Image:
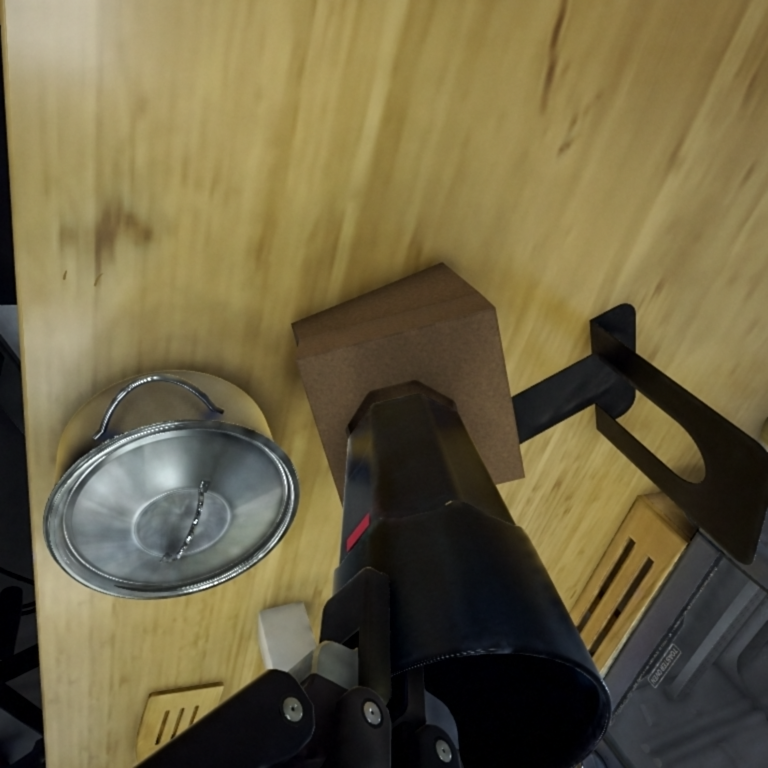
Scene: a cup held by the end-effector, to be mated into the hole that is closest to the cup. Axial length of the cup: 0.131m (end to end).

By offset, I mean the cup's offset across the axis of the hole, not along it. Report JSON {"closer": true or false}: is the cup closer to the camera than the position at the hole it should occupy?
{"closer": true}
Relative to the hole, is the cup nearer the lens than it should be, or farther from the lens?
Nearer
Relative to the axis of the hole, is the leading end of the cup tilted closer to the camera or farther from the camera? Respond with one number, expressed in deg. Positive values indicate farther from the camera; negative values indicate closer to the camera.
-10
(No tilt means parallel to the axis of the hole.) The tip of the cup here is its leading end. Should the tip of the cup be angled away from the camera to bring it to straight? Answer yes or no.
yes
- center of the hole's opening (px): (405, 436)
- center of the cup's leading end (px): (407, 441)
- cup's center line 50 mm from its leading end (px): (423, 519)
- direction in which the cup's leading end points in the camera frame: [-0.09, -0.51, 0.85]
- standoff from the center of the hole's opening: 28 mm
